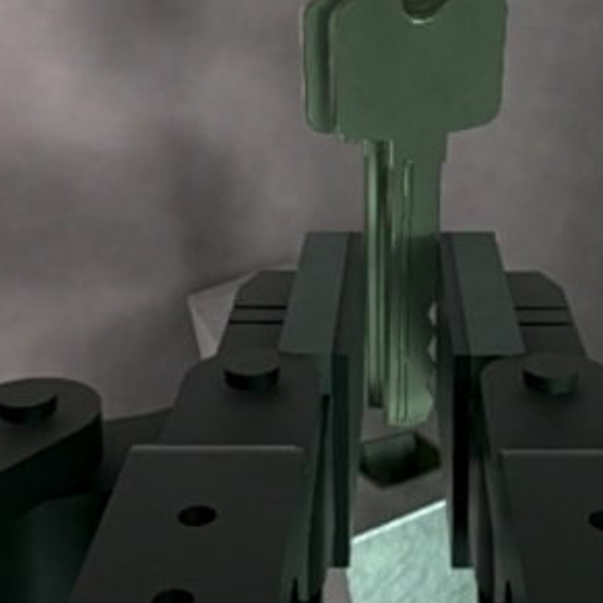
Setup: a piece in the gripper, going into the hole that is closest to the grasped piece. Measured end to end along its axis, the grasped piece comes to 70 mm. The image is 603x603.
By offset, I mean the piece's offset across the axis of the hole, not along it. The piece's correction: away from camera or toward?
Toward the camera.
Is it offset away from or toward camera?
Away
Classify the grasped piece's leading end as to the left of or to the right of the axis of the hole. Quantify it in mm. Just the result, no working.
Right, 1.0 mm
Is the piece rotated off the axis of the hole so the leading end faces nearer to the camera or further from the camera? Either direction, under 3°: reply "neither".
neither
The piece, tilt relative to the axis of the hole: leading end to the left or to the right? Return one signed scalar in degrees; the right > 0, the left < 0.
-9
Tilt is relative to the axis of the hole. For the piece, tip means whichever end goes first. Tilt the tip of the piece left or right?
Right
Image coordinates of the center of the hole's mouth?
[395, 457]
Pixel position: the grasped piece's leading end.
[396, 415]
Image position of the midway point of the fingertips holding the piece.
[400, 332]
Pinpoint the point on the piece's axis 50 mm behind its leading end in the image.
[402, 44]
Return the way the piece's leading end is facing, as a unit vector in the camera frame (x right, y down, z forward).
[0.00, 0.92, 0.38]
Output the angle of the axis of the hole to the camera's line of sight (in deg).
52°
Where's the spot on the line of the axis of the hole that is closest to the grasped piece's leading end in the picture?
[390, 428]
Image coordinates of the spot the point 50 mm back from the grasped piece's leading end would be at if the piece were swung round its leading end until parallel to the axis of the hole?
[334, 47]
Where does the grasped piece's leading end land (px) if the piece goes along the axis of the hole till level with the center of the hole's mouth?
[401, 445]
